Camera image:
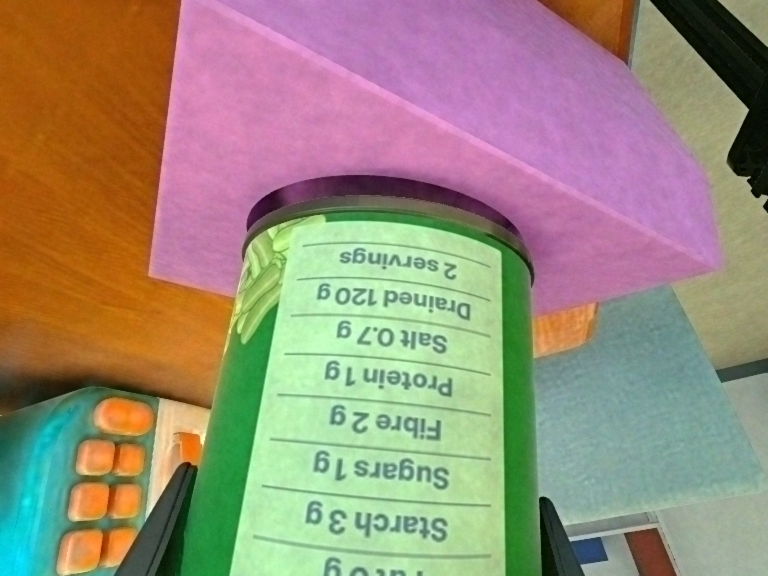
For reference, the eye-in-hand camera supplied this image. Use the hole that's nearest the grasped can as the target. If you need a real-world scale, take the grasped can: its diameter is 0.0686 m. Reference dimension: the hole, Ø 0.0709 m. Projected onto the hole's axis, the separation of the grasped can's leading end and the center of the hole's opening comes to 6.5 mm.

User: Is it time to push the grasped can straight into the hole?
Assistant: Not yet. Move the grasped can 1.2 mm to the left and 5.2 mm further from the camera. Then guide it straight in.
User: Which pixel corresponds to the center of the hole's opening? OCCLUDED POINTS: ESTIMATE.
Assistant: (384, 256)
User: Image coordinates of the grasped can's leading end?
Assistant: (387, 272)
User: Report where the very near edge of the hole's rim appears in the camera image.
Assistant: (392, 176)
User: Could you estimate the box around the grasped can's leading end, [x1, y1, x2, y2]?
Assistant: [243, 194, 534, 315]
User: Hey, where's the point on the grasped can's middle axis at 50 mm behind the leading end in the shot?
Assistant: (367, 495)
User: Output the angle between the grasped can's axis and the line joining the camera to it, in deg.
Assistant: 67.1 deg
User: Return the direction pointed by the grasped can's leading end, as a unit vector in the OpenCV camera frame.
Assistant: [0.09, -0.93, 0.35]
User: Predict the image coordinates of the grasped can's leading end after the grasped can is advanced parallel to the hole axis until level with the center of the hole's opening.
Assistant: (390, 248)
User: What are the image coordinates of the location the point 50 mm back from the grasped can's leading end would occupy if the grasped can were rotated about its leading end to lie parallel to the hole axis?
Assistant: (362, 494)
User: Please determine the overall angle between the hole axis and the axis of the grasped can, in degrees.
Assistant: 1.2 deg
